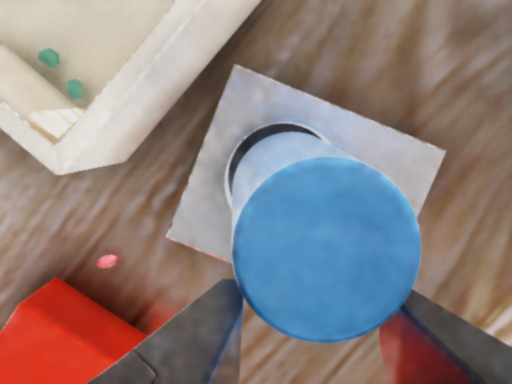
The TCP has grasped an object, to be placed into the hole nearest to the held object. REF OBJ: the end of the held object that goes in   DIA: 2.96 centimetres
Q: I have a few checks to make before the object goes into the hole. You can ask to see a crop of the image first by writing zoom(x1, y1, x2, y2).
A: zoom(150, 60, 360, 270)
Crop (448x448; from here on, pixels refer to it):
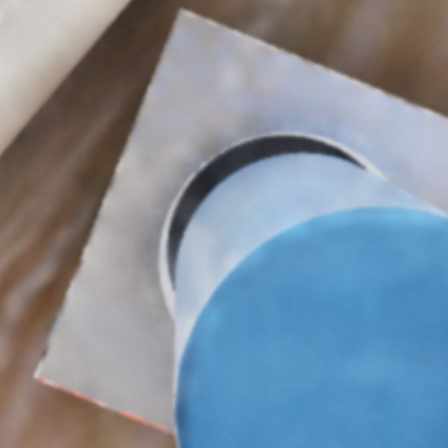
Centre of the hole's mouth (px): (287, 261)
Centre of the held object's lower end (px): (301, 278)
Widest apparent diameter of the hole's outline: 257 px
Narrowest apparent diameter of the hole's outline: 254 px
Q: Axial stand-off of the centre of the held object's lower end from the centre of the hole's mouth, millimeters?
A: Unclear when looking along the axis: about 0 to 10 mm. A side view would settle it.
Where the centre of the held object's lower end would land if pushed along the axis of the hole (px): (300, 277)
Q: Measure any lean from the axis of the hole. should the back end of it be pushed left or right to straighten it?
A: left
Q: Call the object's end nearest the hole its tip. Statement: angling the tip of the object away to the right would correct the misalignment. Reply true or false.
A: true
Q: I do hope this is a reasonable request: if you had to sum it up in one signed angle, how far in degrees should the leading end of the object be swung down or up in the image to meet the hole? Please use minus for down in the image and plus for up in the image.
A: -4°
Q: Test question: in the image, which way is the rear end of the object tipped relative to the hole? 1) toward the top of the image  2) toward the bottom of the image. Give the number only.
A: 2
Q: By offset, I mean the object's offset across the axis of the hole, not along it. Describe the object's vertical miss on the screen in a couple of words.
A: Too far down
